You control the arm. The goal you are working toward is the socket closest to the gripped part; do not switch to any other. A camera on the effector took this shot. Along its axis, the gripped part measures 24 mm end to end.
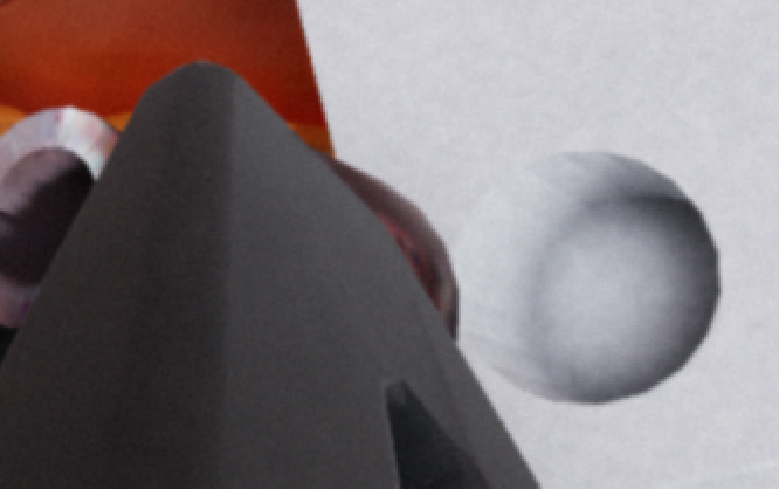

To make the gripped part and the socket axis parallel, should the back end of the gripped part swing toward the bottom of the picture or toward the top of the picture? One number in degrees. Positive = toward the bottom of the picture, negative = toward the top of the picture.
1
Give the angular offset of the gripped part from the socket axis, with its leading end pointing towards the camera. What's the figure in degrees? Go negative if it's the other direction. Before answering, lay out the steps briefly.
If it were straight, the gripped part would be seen about 31° from end-on
It's seen about 30° from end-on
Its back end leans 31 - 30 = 1° nearer to the camera, so its leading end points further from the camera
Final answer: -1
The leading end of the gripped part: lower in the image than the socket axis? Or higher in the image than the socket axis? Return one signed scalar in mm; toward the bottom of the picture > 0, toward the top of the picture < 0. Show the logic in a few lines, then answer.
Leading end at (328, 317), socket at (577, 274)
Gap along the axis ≈ 30.8 mm
Pushed straight in, it lands at (550, 390)
Its miss has a component of 117.4 px toward the bottom of the picture
Scale that way ≈ 14.1 px/mm
Offset = 117.4 / 14.1 = 8.3 mm
Final answer: 8.3
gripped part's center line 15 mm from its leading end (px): (174, 259)
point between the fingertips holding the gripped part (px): (153, 240)
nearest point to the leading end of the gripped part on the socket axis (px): (368, 171)
